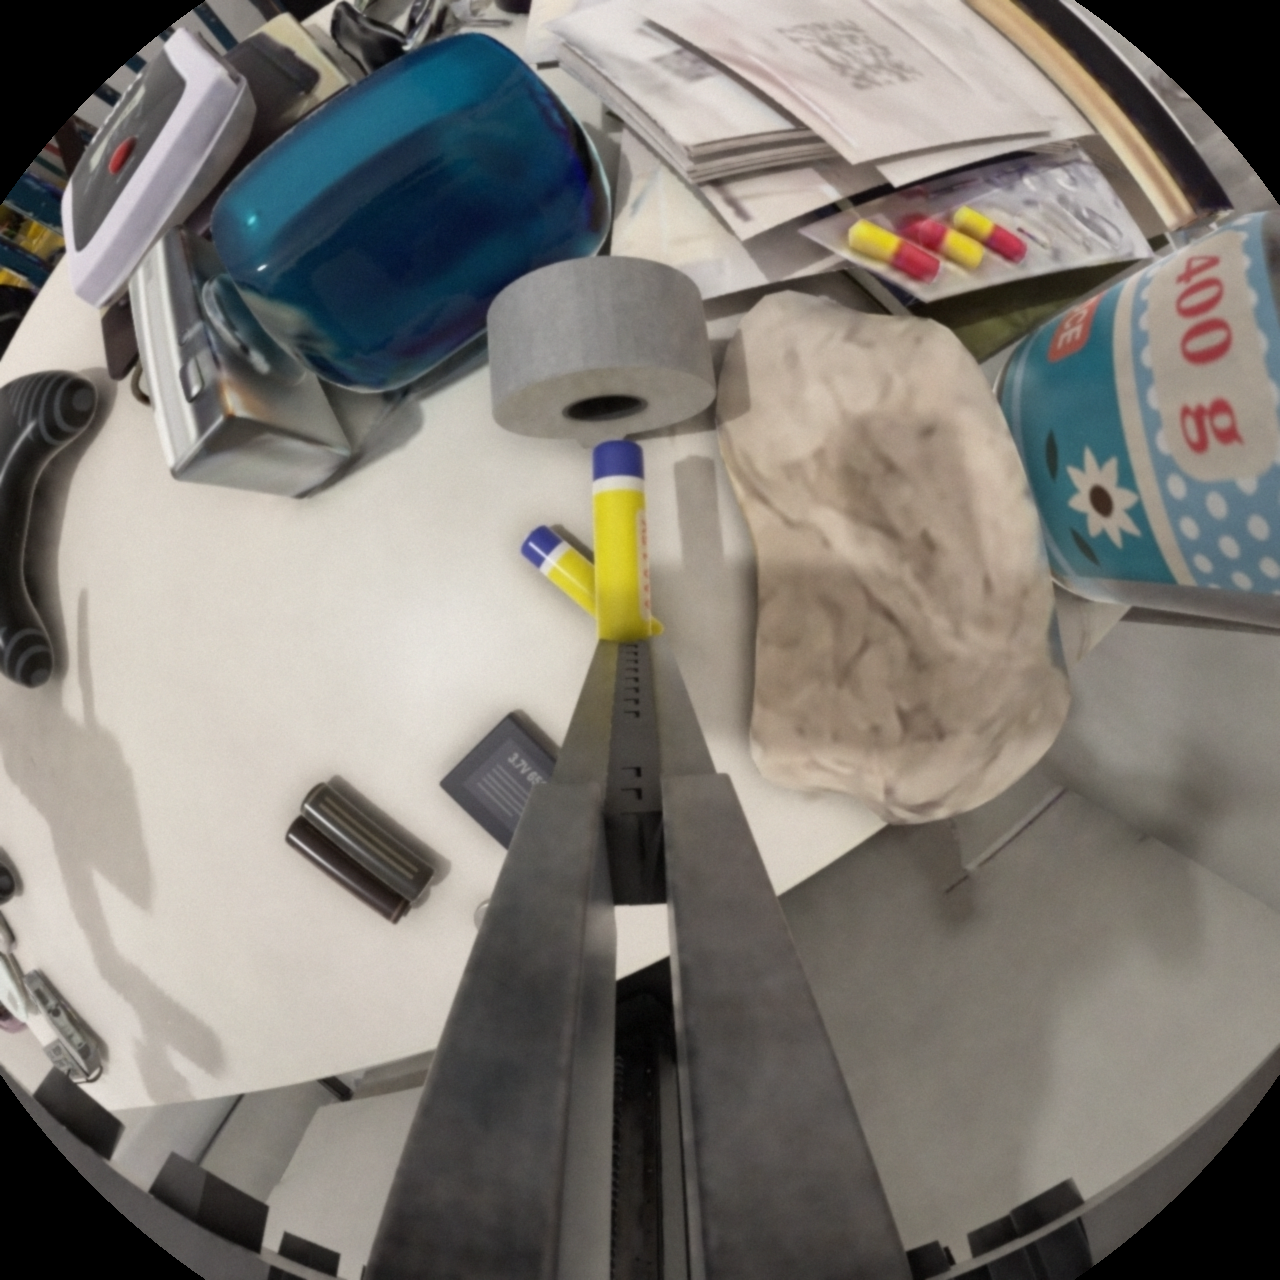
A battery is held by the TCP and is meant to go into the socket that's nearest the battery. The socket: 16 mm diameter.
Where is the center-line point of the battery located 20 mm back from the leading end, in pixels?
[620, 538]
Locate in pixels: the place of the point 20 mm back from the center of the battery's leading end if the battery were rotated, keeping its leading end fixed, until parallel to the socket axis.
[628, 539]
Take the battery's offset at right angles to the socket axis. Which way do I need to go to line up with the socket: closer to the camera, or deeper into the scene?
Deeper into the scene.
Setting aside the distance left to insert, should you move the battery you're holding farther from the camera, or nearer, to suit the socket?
Farther
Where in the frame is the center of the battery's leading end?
[617, 441]
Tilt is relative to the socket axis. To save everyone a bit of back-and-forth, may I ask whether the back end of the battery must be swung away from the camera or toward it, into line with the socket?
Away
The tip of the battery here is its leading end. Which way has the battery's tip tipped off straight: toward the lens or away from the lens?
Away from the lens, by 6.5°.
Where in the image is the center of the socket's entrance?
[604, 408]
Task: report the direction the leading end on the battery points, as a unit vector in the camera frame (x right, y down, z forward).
[-0.04, -1.00, -0.01]
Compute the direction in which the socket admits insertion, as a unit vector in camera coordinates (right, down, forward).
[-0.11, -0.99, -0.12]
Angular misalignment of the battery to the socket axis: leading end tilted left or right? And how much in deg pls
4.1° right
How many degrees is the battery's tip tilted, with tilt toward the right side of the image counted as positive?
4.1°
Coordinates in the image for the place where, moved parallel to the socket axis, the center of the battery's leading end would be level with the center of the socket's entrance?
[612, 400]
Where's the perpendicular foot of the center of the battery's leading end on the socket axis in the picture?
[609, 448]
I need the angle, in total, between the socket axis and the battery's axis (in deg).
7.7
